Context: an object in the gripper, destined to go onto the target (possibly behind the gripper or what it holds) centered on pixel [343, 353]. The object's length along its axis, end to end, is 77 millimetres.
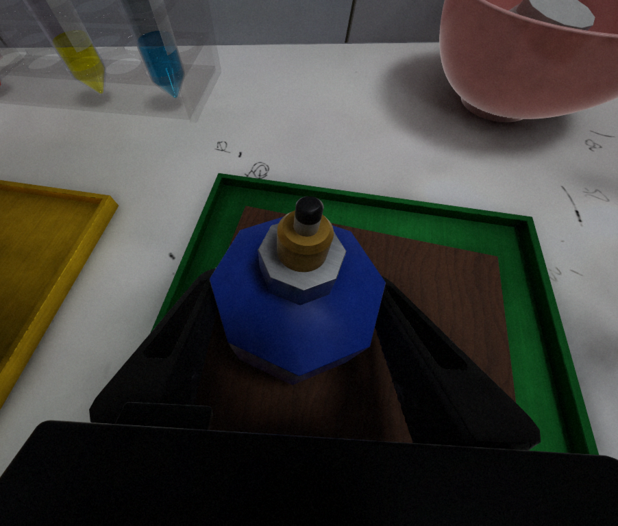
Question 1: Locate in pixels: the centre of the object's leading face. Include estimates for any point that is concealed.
(291, 310)
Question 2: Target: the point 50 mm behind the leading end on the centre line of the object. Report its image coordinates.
(300, 259)
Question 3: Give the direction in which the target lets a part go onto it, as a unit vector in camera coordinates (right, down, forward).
[0.04, 0.45, 0.89]
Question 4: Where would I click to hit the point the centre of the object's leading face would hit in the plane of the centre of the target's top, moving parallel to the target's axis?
(290, 312)
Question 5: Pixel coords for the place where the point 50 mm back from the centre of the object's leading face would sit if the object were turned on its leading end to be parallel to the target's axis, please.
(297, 267)
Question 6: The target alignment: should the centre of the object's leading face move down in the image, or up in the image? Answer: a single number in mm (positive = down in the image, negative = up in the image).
21
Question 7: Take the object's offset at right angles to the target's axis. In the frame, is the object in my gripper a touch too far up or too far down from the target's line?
up
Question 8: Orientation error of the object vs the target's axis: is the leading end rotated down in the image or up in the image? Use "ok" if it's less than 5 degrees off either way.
ok
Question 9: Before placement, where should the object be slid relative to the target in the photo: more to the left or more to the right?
It should be slid more to the right.
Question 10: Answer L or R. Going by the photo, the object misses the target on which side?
L
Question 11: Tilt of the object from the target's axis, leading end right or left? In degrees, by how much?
left, 1 degree
